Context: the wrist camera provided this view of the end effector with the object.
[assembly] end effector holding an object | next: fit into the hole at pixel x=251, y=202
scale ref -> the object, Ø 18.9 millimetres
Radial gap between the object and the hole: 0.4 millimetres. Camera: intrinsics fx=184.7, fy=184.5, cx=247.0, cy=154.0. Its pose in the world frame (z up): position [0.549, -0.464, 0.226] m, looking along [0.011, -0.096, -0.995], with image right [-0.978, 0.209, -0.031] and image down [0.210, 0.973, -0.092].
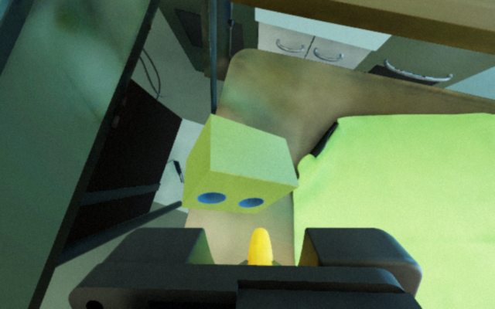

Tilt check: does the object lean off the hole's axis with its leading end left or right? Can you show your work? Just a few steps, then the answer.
Leading end at (260, 227)
20 mm back along its center line: (260, 256)
If it were straight, that would be at (264, 256)
The difference has a component of 4.2 px left
At about 1.33 px/mm, that's 4.2 / 1.33 = 3.2 mm
Its tail end leans asin(3.2 / 20) = 9° that way, so its leading end points right
=> right
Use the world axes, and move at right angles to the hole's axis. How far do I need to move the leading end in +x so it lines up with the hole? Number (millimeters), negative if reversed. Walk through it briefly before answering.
Move right ≈ -4.7 mm, along [-1.00, 0.08, -0.02]
Move away from the camera ≈ -11.4 mm, along [0.05, 0.49, -0.87]
x: -4.7 × -1.0 + -11.4 × 0.05 = 4.1 mm
=> +4.1
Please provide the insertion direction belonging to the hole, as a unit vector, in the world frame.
[-0.06, -0.87, -0.50]
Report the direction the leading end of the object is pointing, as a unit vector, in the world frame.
[-0.23, -0.94, -0.27]
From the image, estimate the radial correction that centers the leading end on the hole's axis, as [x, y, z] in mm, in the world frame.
[4.0, -6.0, 9.9]
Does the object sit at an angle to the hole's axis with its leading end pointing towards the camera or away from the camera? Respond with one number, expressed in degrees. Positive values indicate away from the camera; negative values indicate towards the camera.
-14
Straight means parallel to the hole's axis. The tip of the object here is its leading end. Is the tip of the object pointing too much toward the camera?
Yes
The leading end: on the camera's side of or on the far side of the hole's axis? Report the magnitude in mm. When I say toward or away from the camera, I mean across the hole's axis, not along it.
Can't tell exactly from this view: somewhere between 5.0 mm to the far side and 15.0 mm to the far side. A closer look or another angle would help.
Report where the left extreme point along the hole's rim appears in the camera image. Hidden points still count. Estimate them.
(239, 204)
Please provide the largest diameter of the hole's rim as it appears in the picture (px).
24 px
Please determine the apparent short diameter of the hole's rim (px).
9 px
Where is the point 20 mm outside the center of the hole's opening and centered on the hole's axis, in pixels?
(254, 228)
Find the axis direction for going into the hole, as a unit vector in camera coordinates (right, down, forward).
[-0.11, -0.81, 0.58]
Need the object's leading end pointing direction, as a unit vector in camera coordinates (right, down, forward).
[0.04, -0.93, 0.36]
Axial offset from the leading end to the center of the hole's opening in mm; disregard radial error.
17.3 mm
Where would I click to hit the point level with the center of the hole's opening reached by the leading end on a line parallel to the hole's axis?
(257, 206)
